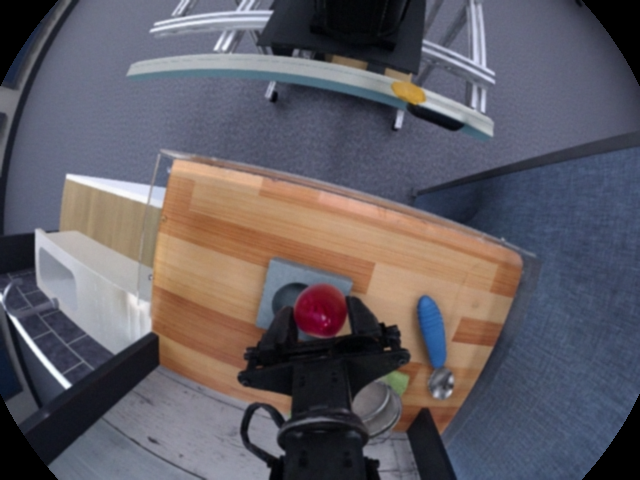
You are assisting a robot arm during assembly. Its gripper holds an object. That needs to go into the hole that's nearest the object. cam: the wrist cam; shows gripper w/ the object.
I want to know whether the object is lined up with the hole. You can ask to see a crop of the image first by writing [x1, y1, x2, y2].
[230, 230, 390, 390]
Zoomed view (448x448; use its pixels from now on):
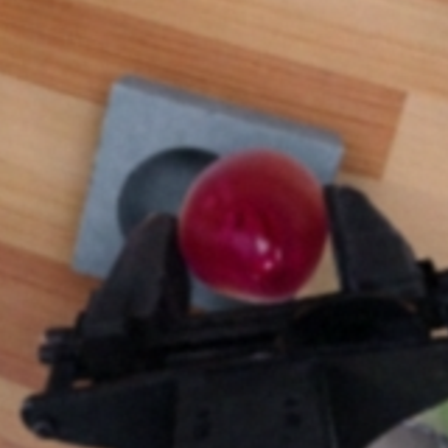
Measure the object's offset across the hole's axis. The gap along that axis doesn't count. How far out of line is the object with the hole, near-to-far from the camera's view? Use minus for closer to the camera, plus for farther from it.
-7 mm
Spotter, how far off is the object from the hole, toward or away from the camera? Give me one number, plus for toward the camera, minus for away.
+7 mm
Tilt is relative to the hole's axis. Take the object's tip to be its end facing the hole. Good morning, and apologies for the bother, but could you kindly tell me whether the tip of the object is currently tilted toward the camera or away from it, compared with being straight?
Away
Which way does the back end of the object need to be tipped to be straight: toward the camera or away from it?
The back end needs to be tipped away from the camera.
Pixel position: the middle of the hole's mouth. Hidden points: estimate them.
x=186, y=215
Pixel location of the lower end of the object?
x=255, y=218
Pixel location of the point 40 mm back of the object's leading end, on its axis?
x=250, y=262
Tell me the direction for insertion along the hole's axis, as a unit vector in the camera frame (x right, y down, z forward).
[0.05, -0.09, 1.00]
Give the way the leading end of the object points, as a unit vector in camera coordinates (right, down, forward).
[0.03, 0.01, 1.00]
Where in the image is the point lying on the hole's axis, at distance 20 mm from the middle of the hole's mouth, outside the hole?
x=176, y=240
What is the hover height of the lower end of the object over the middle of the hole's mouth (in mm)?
6 mm
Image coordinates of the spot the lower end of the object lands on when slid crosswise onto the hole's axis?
x=184, y=221
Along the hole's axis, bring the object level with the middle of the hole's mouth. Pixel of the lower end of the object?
x=256, y=211
